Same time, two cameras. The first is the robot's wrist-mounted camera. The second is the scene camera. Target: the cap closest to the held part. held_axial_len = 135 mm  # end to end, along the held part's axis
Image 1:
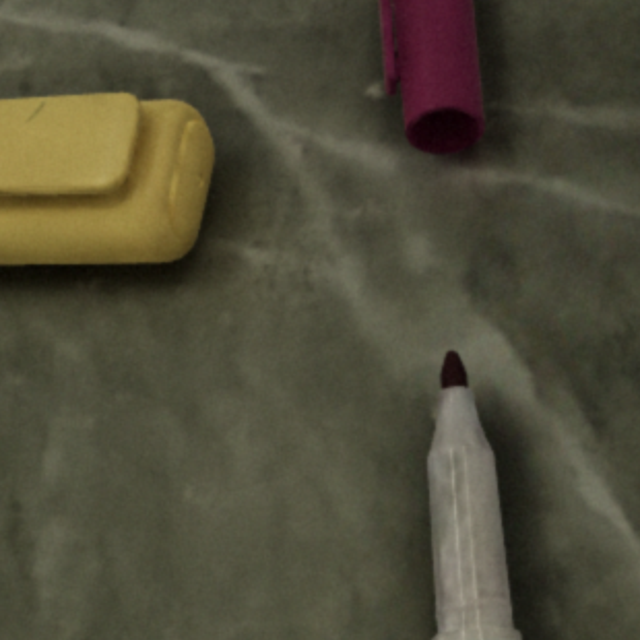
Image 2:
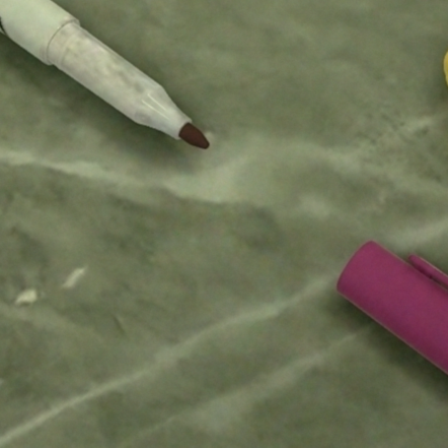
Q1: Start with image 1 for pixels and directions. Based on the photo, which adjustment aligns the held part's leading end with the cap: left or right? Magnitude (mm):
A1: right, 1.8 mm
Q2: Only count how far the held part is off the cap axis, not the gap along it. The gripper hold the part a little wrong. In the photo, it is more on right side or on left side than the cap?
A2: Left side
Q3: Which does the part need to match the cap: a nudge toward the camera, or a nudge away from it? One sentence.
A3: It needs a nudge away from the camera.
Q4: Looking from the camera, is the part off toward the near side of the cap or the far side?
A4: Near side
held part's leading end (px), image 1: (451, 351)
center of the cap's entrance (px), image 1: (445, 131)
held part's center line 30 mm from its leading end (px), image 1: (472, 591)
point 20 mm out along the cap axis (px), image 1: (457, 259)
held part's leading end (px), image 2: (208, 147)
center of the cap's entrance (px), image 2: (355, 265)
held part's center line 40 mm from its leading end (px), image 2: (42, 28)
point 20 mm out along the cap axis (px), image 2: (264, 200)
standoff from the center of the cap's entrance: 33.7 mm
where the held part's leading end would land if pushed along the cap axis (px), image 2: (359, 255)
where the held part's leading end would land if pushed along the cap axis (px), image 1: (431, 125)
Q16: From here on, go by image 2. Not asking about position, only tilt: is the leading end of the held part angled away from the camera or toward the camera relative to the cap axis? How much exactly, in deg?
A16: toward, 0.2 degrees
